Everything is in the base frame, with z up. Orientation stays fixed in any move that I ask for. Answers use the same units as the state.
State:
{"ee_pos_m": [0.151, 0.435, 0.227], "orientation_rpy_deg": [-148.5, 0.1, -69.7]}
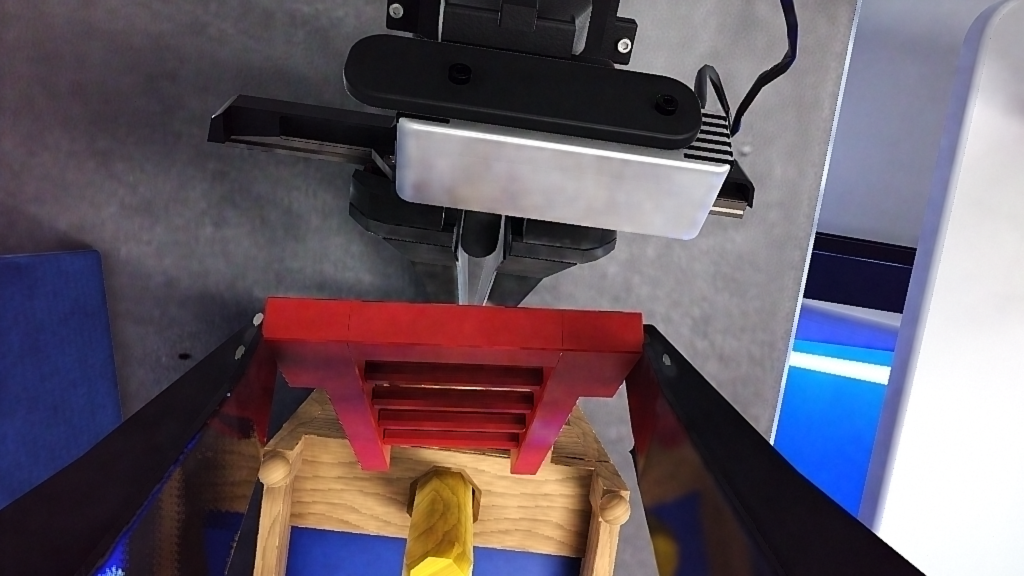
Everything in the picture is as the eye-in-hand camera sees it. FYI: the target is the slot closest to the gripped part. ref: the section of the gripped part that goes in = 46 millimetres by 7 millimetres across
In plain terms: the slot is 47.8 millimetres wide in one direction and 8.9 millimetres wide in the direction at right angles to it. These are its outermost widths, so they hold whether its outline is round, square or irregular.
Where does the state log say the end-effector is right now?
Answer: [0.151, 0.435, 0.227]
